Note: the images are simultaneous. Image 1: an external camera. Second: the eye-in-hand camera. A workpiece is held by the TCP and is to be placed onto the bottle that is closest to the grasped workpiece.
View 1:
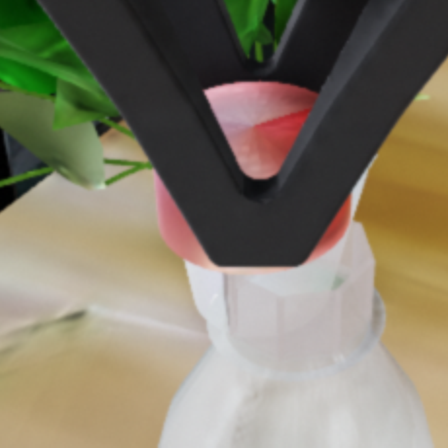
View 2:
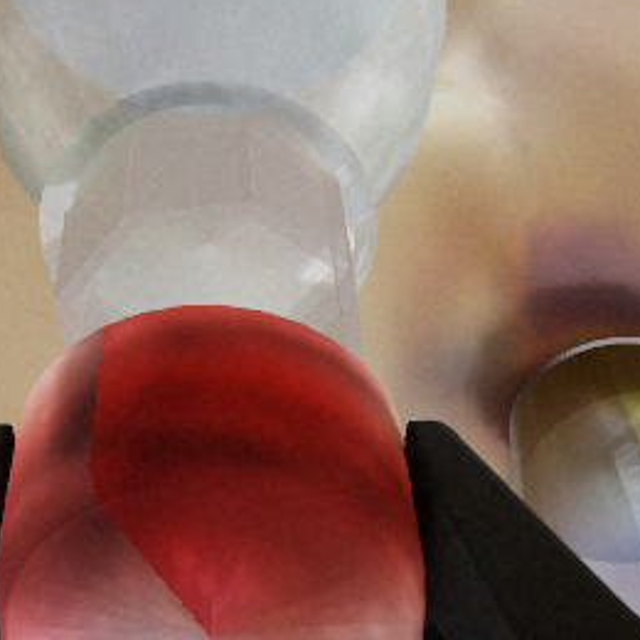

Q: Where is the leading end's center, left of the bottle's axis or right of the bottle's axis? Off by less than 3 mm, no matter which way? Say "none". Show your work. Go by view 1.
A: Leading end at (255, 212), bottle at (297, 249)
Gap along the axis ≈ 8.1 mm
Pushed straight on, it lands at (256, 249)
Its miss has a component of 41.0 px left
Scale that way ≈ 5.77 px/mm
Offset = 41.0 / 5.77 = 7.1 mm
=> left
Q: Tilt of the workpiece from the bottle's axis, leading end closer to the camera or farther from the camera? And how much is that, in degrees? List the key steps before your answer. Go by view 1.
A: If it were straight, the workpiece would be seen about 53° from end-on
It's seen about 53° from end-on
Its rear end leans 53 - 53 = 0°
=> 0°
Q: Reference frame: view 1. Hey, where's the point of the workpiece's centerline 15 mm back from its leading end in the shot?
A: (253, 137)
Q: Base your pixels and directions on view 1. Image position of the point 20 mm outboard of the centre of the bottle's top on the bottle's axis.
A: (298, 153)
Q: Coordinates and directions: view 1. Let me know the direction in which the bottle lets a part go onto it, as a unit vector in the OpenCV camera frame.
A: [-0.03, 0.86, 0.51]
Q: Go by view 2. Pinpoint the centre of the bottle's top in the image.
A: (208, 331)
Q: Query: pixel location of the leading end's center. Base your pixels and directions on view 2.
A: (209, 462)
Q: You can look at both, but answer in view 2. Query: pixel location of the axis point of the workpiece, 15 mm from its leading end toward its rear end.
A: (212, 611)
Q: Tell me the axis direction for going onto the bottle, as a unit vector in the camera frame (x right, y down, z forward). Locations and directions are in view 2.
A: [0.00, -0.45, 0.89]
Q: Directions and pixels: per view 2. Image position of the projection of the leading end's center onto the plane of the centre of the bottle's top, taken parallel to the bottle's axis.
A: (208, 396)
